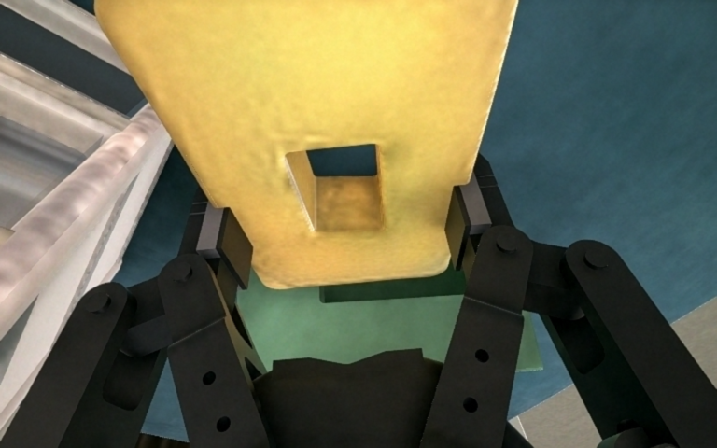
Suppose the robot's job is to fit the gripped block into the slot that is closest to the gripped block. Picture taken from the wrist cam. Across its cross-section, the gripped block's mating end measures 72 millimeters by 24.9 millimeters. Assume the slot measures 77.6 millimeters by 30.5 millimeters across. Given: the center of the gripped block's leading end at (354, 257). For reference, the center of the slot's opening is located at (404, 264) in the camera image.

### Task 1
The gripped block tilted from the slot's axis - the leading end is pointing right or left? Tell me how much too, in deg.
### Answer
8° right
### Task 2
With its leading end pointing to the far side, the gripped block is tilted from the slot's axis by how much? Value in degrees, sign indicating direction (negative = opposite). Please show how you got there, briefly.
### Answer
Leading end at (354, 257)
50 mm back along its center line: (342, 178)
If it were straight, that would be at (356, 205)
The difference has a component of 24.4 px to the far side
At about 2.96 px/mm, that's 24.4 / 2.96 = 8.2 mm
Its tail end leans asin(8.2 / 50) = 9° that way, so its leading end points to the near side
=> -9
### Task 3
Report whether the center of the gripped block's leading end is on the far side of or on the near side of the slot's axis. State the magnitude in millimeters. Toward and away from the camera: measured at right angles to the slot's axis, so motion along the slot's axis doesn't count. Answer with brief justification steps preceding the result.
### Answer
Leading end at (354, 257), slot at (404, 264)
Gap along the axis ≈ 14.5 mm
Pushed straight in, it lands at (354, 267)
Its miss has a component of 14.8 px to the near side
Scale that way ≈ 2.12 px/mm
Offset = 14.8 / 2.12 = 7.0 mm
=> 7.0 mm to the near side
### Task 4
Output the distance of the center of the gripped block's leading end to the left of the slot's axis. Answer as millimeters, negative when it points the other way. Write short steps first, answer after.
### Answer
Leading end at (354, 257), slot at (404, 264)
Gap along the axis ≈ 14.5 mm
Pushed straight in, it lands at (354, 267)
Its miss has a component of 48.1 px left
Scale that way ≈ 2.22 px/mm
Offset = 48.1 / 2.22 = 21.7 mm
=> 21.7
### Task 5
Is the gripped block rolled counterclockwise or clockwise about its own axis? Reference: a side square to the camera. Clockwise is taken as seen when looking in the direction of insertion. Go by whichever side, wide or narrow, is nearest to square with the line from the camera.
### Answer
clockwise
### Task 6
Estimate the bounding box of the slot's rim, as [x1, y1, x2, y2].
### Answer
[317, 229, 495, 303]
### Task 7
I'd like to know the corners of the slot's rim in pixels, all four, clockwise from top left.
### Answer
(317, 238), (482, 229), (495, 292), (319, 303)
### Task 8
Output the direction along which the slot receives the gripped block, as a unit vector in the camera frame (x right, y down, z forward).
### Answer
[-0.02, 0.39, 0.92]
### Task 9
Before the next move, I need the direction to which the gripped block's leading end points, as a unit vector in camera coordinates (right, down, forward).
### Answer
[0.07, 0.56, 0.83]
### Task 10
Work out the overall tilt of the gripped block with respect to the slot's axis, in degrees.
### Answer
12
